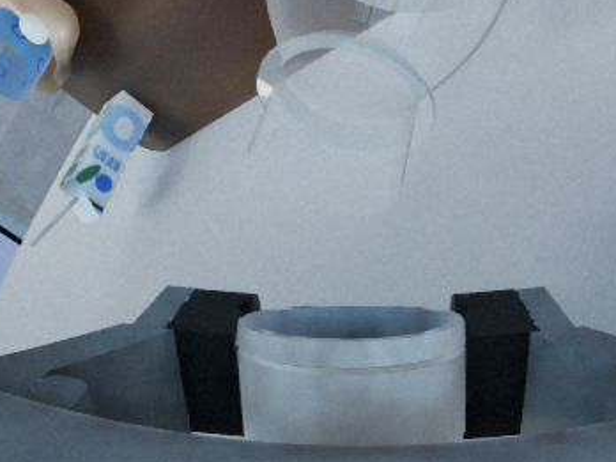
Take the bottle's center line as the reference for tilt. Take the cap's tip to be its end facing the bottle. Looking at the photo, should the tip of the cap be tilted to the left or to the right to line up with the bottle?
To the right.
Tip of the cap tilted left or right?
Left
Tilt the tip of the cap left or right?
Right
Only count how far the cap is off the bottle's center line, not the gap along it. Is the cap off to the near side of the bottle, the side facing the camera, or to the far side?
near
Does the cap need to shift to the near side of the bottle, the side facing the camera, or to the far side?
far
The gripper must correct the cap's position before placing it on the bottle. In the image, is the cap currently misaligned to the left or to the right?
To the right
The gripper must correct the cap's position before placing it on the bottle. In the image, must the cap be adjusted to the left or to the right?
To the left
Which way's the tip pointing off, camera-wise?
Toward the camera.
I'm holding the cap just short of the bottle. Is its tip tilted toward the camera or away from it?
Toward the camera.
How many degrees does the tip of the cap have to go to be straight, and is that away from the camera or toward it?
25°, away from the camera
